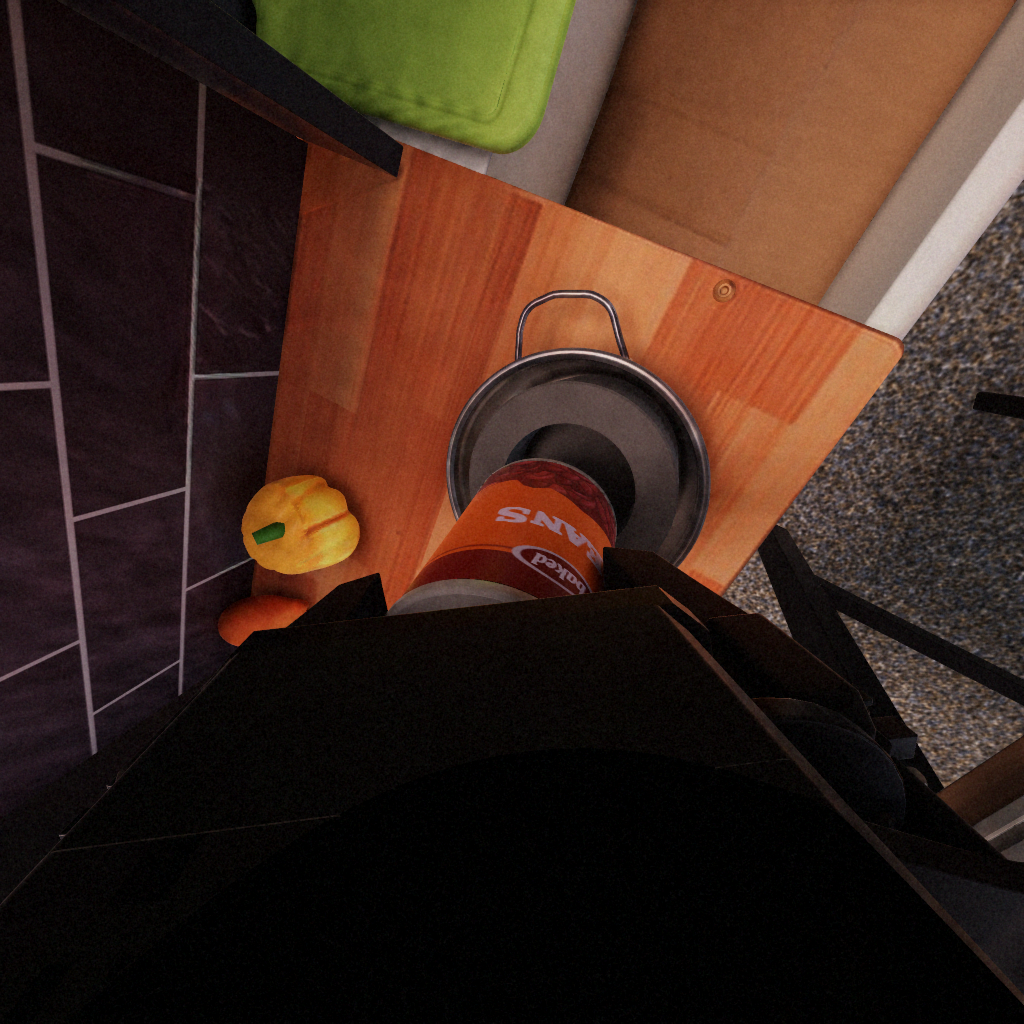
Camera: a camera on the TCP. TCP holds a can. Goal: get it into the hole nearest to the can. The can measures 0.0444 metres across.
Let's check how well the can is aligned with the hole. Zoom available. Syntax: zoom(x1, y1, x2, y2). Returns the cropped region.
zoom(390, 380, 710, 700)
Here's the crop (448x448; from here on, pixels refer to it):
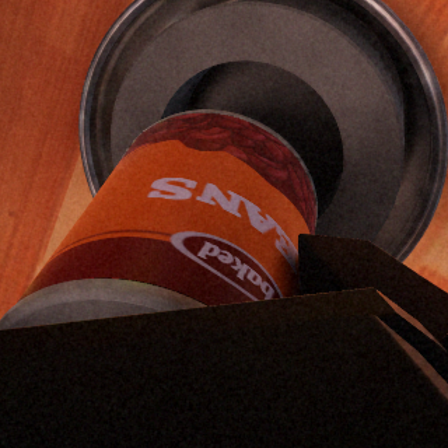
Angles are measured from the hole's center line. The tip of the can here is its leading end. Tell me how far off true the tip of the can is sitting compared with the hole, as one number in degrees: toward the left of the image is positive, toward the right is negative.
6°
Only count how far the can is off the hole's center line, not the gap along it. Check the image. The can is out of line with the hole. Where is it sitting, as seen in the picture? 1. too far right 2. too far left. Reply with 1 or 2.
2
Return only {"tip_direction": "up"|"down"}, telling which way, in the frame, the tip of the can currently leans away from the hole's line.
{"tip_direction": "up"}
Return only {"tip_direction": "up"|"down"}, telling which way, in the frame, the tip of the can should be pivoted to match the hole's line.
{"tip_direction": "down"}
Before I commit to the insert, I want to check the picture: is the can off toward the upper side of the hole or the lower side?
It's off toward the lower side in the picture.
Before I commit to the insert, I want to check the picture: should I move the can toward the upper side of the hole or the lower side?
Move it toward the upper side in the picture.
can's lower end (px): (213, 204)
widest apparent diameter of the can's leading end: 204 px
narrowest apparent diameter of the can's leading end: 175 px
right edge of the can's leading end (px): (317, 212)
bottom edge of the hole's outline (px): (241, 242)
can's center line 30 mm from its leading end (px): (183, 286)
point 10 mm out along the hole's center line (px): (234, 169)
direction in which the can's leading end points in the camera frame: [0.24, -0.45, 0.86]
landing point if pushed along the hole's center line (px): (232, 179)
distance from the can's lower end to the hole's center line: 6.8 mm
